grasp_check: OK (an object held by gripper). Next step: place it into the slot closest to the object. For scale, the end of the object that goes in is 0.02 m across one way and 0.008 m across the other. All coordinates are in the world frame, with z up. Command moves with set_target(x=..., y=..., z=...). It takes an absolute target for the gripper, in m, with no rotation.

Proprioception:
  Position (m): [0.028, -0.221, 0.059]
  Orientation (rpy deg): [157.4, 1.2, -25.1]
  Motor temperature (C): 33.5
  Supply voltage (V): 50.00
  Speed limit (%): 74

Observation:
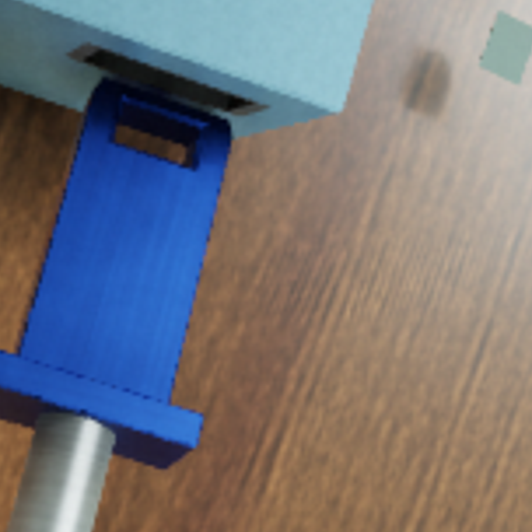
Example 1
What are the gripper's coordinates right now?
[0.028, -0.221, 0.059]
